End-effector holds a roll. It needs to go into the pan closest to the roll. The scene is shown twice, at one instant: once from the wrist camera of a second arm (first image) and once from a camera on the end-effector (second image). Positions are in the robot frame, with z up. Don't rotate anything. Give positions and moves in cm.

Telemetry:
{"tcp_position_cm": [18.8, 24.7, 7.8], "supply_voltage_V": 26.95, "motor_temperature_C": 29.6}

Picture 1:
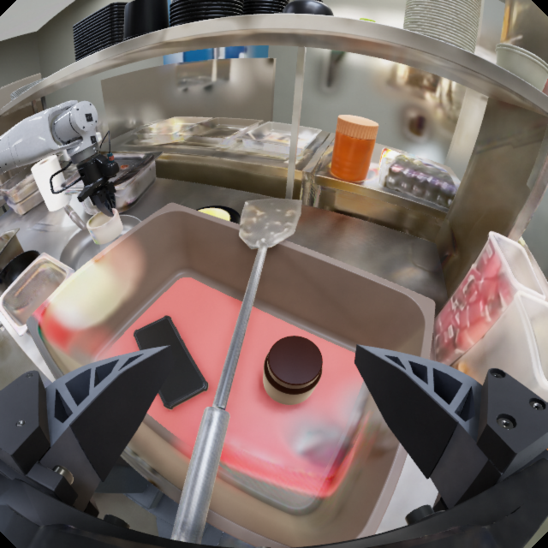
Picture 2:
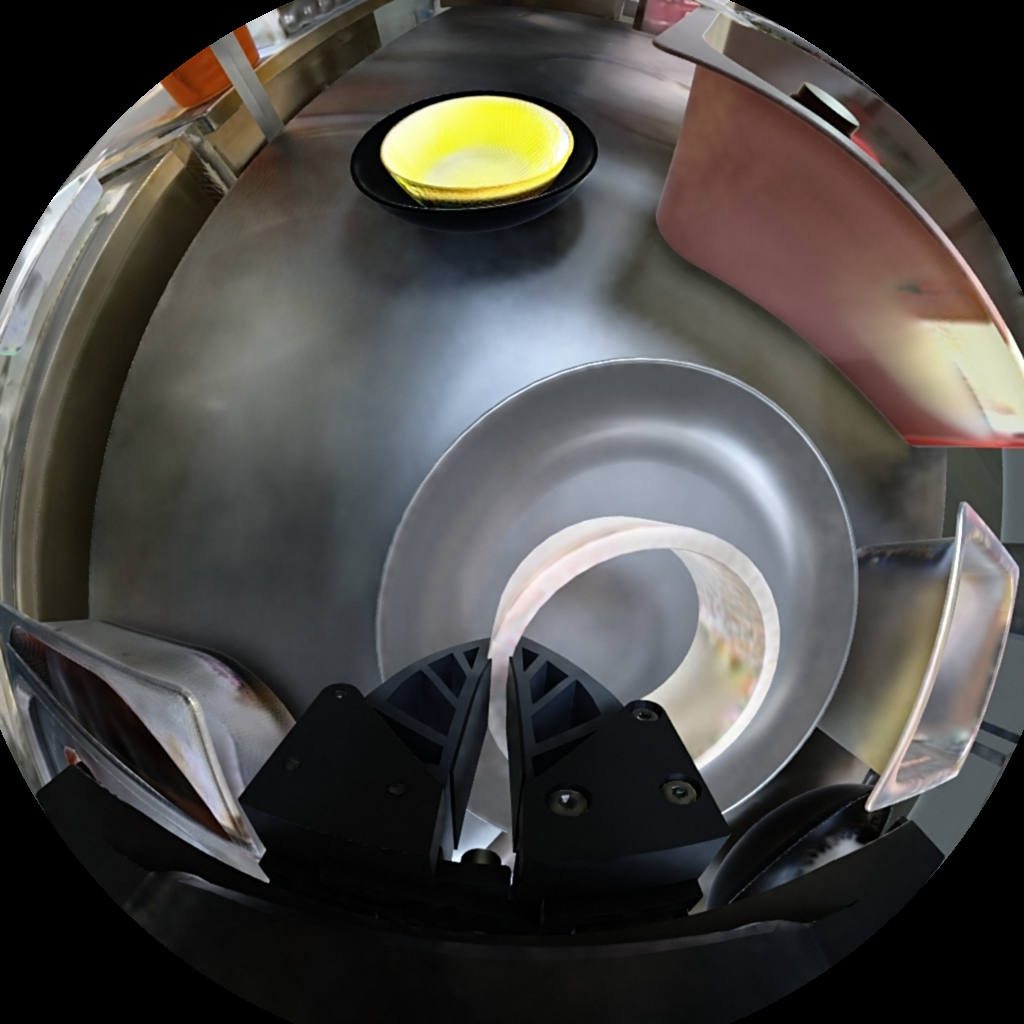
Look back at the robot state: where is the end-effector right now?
[18.8, 24.7, 7.8]
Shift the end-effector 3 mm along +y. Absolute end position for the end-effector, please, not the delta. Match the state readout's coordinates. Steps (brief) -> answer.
Now at [18.8, 24.7, 7.8]
Move by [0.0, 0.3, 0.0]
x: 18.8 + 0.0 = 18.8
y: 24.7 + 0.3 = 25.0
z: 7.8 + 0.0 = 7.8
Answer: [18.8, 25.0, 7.8]
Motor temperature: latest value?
29.6 C
